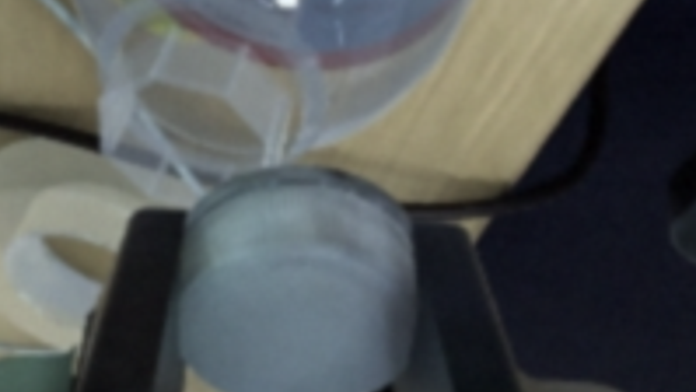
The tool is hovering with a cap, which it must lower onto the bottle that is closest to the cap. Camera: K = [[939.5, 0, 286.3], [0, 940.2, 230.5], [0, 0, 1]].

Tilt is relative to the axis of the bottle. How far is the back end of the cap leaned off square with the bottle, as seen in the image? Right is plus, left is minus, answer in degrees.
10°
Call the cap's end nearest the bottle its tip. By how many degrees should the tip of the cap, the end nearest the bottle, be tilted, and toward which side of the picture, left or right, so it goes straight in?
10° to the right
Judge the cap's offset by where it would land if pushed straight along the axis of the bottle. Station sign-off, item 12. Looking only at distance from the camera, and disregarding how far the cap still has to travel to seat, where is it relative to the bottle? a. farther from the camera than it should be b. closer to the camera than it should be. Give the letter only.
a
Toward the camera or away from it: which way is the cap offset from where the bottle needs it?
Away
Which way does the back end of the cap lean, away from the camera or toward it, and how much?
Toward the camera, 10 degrees.
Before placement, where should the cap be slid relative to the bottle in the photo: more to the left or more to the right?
It should be slid more to the left.
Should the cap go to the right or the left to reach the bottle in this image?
The left
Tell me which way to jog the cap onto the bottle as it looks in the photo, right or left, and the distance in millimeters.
Left, 17.0 millimeters
